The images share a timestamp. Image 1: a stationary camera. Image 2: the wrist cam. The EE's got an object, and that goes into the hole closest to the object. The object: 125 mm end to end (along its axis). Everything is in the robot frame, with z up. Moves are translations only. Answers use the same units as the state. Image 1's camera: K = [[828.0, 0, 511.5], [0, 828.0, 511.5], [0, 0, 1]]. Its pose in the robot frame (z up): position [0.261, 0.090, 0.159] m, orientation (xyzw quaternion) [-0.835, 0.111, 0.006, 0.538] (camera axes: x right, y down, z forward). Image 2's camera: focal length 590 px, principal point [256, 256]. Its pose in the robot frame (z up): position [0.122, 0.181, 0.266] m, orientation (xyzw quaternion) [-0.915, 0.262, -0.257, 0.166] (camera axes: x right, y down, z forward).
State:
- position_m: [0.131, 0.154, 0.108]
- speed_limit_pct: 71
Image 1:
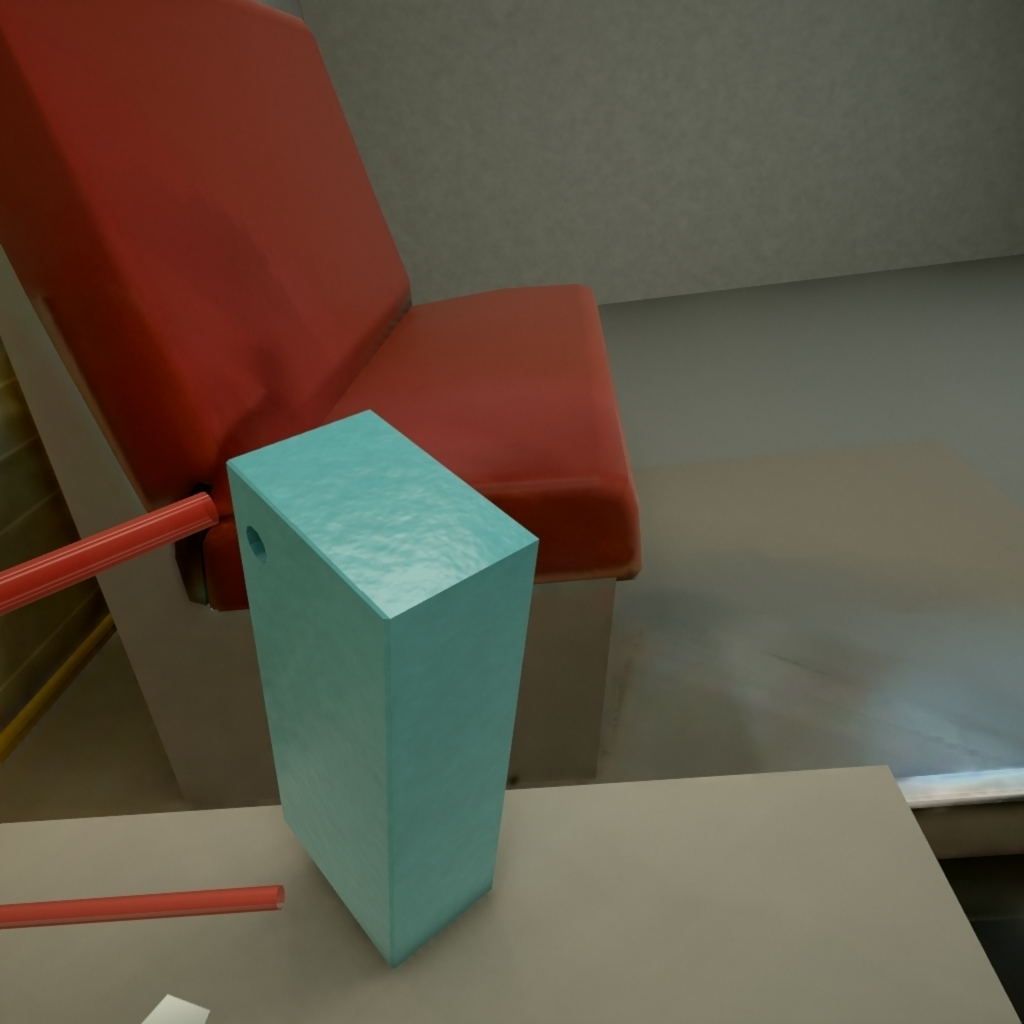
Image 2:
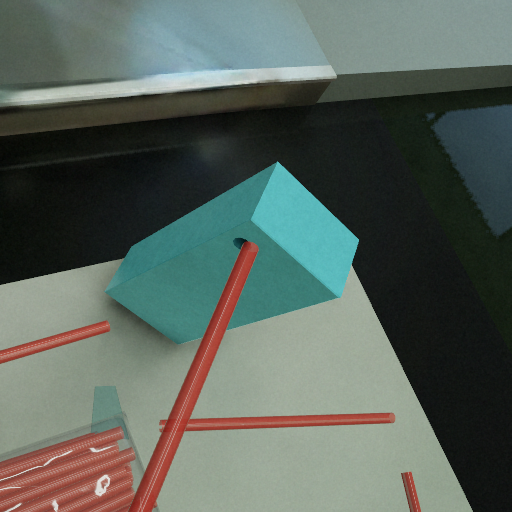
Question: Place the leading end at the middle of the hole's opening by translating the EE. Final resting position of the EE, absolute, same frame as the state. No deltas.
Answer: [0.135, 0.158, 0.098]
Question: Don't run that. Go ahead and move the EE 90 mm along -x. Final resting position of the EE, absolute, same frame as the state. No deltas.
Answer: [0.041, 0.154, 0.108]
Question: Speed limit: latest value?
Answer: 71%
